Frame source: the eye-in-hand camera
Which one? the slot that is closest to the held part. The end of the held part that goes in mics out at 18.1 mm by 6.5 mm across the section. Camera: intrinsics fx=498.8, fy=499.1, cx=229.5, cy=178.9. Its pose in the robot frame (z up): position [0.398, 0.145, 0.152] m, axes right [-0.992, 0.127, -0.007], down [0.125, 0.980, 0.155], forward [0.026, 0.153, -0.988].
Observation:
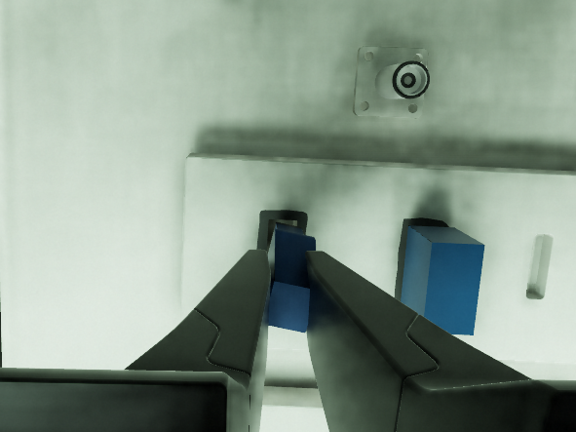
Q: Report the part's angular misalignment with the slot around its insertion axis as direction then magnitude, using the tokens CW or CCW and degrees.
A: CW 9
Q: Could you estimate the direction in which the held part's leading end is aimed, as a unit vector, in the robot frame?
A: [-0.02, -0.08, -1.00]
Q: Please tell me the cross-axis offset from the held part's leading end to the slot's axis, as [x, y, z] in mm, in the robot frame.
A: [-0.3, 0.0, 0.0]
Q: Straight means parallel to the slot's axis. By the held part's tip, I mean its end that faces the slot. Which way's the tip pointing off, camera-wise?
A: Toward the camera.
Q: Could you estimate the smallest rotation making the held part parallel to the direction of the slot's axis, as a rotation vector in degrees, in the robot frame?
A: [4, -1, 0]
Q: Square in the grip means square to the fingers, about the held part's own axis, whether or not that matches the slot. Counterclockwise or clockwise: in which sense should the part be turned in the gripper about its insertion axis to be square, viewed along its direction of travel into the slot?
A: Counterclockwise
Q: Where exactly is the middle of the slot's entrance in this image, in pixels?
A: x=280, y=256
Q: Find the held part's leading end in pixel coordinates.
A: x=280, y=258
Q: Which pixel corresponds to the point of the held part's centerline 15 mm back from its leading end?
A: x=285, y=284
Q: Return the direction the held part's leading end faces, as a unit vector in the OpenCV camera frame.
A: [0.02, -0.23, 0.97]
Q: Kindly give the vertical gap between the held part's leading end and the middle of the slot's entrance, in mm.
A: 1.2
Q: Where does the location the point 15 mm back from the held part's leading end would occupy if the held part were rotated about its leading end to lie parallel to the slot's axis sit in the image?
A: x=286, y=279
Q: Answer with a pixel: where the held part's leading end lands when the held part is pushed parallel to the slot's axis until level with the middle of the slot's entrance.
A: x=279, y=256
